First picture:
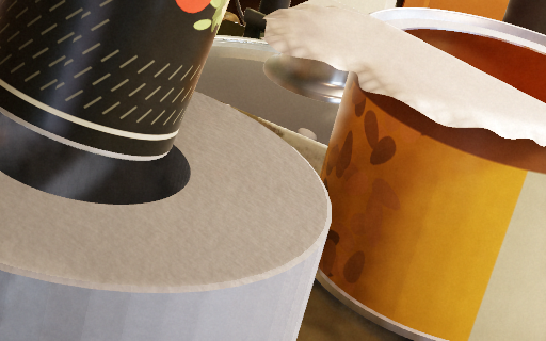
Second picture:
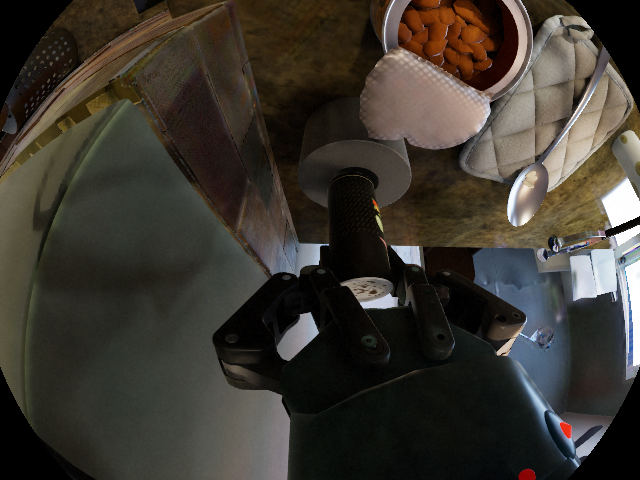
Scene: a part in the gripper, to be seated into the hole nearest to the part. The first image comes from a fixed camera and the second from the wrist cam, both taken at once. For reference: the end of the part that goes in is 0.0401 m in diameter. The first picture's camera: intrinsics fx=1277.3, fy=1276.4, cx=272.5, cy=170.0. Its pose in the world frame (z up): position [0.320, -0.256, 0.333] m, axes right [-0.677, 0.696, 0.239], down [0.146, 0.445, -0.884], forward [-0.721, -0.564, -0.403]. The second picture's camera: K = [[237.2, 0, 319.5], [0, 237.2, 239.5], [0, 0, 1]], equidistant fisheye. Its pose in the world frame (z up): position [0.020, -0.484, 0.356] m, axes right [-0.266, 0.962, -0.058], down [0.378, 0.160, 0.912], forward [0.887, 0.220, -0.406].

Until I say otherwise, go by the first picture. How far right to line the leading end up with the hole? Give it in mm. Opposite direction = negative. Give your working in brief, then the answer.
Leading end at (72, 113), hole at (84, 151)
Gap along the axis ≈ 6.6 mm
Pushed straight in, it lands at (66, 144)
Its miss has a component of 18.6 px left
Scale that way ≈ 5.3 px/mm
Offset = 18.6 / 5.3 = 3.5 mm
=> 3.5

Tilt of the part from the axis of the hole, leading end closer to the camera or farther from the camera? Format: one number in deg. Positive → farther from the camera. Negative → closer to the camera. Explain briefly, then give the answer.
If it were straight, the part would be seen about 67° from end-on
It's seen about 73° from end-on
Its back end leans 73 - 67 = 6° farther from the camera, so its leading end points closer to the camera
=> -6

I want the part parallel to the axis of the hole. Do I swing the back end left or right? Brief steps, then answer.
Leading end at (72, 113)
20 mm back along its center line: (109, 16)
If it were straight, that would be at (91, 15)
The difference has a component of 17.4 px right
At about 5.51 px/mm, that's 17.4 / 5.51 = 3.2 mm
Its back end leans asin(3.2 / 20) = 9° that way, so its leading end points left
=> Left

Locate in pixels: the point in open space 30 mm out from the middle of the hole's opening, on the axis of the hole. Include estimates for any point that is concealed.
(114, 3)

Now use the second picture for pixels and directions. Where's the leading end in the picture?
(350, 189)

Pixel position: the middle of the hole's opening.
(354, 182)

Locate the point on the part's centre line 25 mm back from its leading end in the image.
(353, 211)

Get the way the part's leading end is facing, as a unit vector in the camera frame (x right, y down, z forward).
[-0.02, -0.82, 0.57]

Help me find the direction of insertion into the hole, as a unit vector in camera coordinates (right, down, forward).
[0.06, -0.91, 0.41]

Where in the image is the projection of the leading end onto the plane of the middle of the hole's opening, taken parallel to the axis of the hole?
(350, 183)
